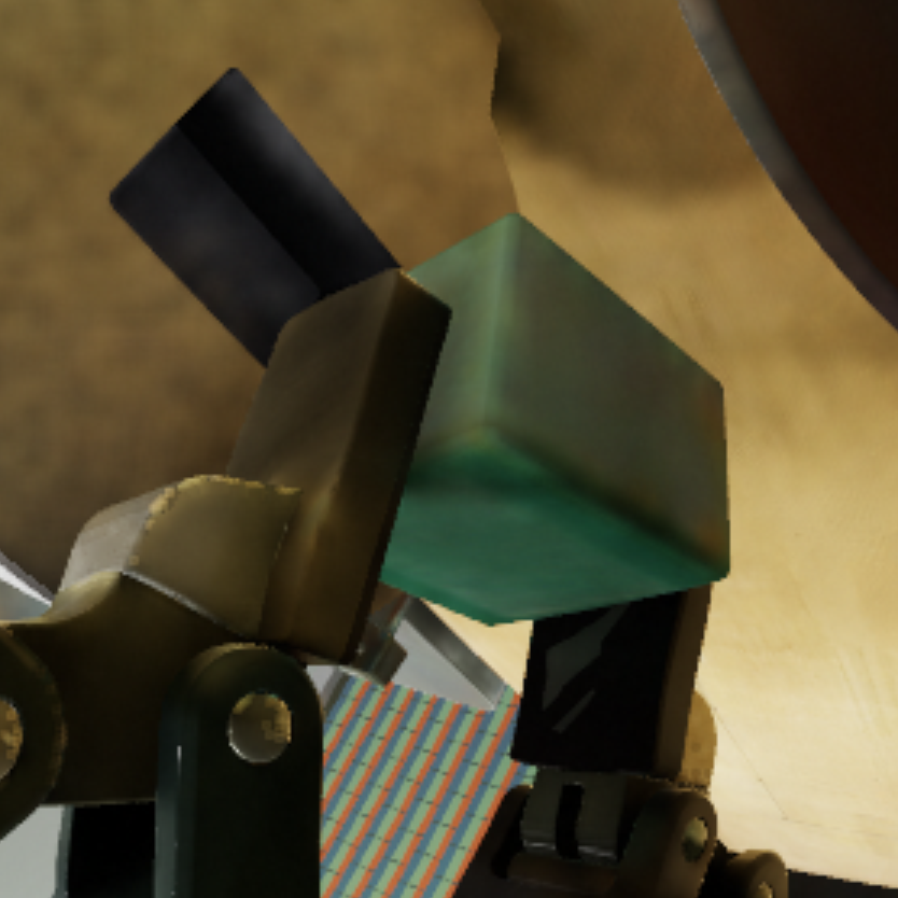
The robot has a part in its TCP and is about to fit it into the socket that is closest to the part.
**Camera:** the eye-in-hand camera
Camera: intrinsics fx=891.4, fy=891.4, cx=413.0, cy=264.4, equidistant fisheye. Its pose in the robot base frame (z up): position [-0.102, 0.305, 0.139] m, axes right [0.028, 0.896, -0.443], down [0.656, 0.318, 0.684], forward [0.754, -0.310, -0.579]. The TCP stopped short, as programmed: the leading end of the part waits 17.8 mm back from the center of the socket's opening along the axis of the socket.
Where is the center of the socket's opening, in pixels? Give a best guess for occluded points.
(273, 241)
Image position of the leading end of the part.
(392, 489)
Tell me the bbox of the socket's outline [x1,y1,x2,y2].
[104, 62, 408, 422]
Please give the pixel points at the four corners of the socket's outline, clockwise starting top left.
(233, 62), (408, 275), (317, 422), (104, 199)
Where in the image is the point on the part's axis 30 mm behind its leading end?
(581, 424)
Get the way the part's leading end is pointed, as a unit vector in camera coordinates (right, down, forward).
[-0.68, 0.39, 0.62]
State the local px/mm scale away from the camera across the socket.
5.7
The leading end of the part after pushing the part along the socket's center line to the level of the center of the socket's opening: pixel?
(307, 484)
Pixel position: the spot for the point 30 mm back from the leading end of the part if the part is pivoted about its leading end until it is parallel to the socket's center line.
(588, 496)
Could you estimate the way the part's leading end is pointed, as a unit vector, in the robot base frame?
[0.71, -0.68, 0.21]
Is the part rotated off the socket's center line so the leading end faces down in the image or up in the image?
Down
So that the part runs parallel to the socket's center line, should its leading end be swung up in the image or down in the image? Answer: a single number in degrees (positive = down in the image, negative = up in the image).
-15
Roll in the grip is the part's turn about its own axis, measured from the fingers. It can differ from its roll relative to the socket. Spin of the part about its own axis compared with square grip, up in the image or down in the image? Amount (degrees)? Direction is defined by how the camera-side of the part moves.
Down, 2 degrees
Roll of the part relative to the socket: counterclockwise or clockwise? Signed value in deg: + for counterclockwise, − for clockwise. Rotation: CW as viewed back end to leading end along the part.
12
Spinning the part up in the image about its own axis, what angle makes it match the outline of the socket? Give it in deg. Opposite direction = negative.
12
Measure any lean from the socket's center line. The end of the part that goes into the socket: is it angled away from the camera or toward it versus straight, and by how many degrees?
Toward the camera, 3°
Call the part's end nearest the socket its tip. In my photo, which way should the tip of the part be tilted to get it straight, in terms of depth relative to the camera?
Away from the camera
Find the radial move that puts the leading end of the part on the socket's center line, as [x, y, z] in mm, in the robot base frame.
[-21.0, -16.0, -22.7]
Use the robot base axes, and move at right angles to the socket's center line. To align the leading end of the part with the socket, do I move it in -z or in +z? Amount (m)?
-z, 0.0227 m
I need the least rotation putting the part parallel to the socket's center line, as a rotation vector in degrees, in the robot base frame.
[9, 7, -9]
